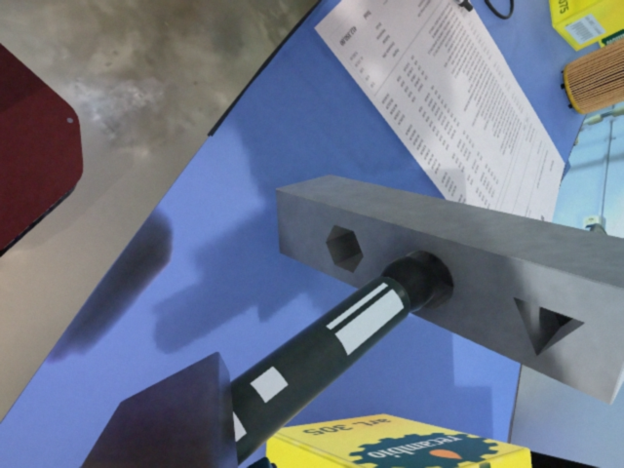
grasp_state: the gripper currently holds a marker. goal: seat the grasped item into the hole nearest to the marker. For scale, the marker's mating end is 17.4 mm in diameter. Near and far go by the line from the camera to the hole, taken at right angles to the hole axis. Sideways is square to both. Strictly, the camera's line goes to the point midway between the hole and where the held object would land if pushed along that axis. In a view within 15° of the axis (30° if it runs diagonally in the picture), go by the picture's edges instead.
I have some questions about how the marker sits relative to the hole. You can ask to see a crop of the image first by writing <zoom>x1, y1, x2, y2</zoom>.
<zoom>280, 190, 540, 450</zoom>
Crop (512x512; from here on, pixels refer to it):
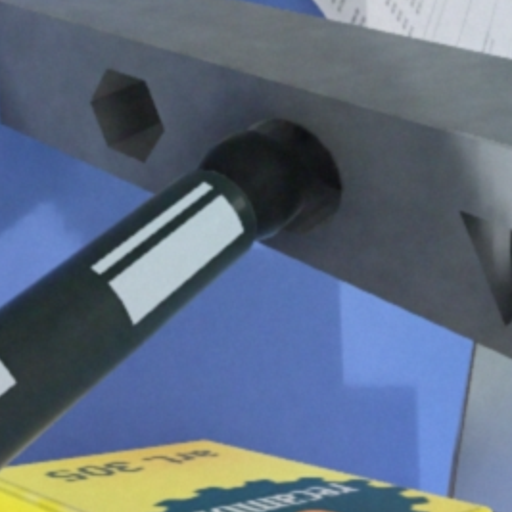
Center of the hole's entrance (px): (285, 176)
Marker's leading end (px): (266, 171)
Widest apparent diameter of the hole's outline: 125 px
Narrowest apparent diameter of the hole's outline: 94 px
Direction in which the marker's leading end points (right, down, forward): [0.71, -0.39, 0.58]
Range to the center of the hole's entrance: 14.5 cm
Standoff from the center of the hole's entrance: 3.6 mm
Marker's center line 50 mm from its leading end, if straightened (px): (53, 297)
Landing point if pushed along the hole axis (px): (278, 164)
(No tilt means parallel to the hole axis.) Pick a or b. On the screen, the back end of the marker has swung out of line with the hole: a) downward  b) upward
a
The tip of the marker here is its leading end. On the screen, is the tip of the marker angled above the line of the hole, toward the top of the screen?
Yes
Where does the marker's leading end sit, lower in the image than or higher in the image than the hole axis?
Higher
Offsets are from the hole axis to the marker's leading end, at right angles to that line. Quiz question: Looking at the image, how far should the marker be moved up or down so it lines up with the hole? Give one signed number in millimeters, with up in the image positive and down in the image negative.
-2.4 mm
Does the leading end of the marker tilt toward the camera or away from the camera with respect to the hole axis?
Toward
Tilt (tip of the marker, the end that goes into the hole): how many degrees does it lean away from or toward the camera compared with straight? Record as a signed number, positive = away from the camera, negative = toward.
-5°
